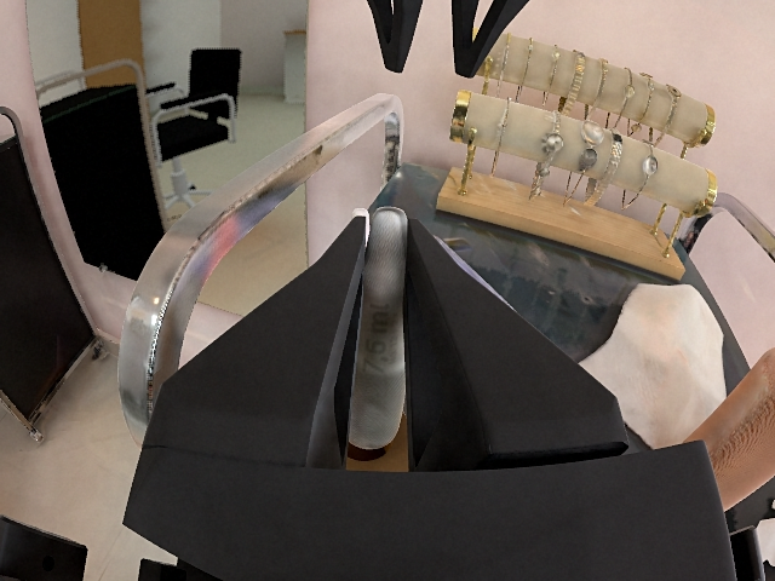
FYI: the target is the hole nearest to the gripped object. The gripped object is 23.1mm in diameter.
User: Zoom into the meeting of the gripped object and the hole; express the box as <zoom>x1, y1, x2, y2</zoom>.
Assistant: <zoom>230, 210, 550, 530</zoom>
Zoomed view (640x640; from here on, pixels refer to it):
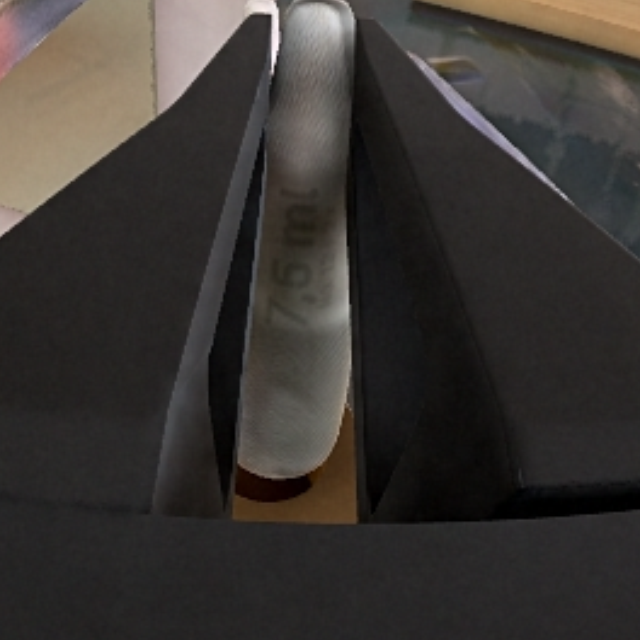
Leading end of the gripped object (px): [278, 439]
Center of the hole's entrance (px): [267, 448]
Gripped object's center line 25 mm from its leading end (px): [285, 352]
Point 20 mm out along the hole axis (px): [271, 395]
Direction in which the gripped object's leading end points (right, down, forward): [-0.09, 0.85, 0.53]
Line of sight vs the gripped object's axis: 38°
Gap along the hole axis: 5.0 mm
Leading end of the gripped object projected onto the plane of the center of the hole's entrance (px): [276, 452]

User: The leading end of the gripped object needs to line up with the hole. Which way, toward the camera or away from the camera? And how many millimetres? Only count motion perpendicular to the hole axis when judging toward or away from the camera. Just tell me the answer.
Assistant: Away, 0.5 mm

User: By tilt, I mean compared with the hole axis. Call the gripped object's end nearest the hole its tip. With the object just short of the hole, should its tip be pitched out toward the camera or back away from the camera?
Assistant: Back away from the camera
